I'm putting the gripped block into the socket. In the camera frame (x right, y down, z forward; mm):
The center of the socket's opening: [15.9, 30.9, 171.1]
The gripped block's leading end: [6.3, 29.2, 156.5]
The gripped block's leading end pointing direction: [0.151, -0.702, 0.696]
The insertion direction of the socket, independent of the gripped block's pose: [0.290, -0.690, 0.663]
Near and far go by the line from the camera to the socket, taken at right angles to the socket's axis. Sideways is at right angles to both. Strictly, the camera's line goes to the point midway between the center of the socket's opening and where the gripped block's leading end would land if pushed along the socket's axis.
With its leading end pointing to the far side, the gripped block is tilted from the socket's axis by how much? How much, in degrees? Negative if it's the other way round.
1.9
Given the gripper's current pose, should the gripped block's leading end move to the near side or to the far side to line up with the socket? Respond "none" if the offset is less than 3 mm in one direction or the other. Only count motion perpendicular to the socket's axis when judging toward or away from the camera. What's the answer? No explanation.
far side
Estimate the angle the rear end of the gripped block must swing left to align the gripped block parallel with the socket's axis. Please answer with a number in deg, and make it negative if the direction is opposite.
8.0
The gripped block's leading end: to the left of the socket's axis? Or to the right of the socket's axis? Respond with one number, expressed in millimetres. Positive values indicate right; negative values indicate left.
-8
